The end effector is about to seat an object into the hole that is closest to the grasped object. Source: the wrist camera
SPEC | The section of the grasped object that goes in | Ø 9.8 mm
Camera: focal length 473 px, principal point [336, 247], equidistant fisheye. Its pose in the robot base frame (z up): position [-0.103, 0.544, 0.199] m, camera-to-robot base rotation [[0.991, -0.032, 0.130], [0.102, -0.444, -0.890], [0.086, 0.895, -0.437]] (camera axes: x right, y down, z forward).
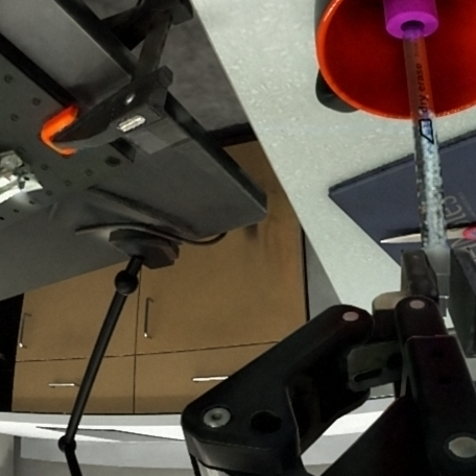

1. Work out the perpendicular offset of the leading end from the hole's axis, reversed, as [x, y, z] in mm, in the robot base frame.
[-0.5, 2.3, 0.9]

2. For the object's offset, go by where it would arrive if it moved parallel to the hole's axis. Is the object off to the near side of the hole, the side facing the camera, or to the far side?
far

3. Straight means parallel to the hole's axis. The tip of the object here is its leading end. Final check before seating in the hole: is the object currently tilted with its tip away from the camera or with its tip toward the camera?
It is tilted with its tip 8° away from the camera.

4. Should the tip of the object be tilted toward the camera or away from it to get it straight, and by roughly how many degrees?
Toward the camera, 8°

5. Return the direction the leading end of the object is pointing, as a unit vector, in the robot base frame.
[0.04, 0.22, -0.98]

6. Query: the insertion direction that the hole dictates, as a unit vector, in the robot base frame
[0.00, 0.35, -0.94]

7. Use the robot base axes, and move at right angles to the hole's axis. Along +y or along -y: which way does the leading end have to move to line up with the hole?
+y

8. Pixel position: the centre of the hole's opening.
[412, 26]

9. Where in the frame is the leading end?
[412, 34]

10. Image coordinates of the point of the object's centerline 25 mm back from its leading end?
[418, 79]

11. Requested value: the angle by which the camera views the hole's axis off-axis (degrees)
59

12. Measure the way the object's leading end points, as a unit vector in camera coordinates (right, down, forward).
[-0.02, -0.97, 0.24]

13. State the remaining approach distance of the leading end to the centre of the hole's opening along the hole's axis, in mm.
2.5 mm

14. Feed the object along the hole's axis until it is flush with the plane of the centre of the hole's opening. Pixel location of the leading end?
[412, 29]

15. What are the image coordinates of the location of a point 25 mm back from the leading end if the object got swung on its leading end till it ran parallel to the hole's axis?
[418, 83]
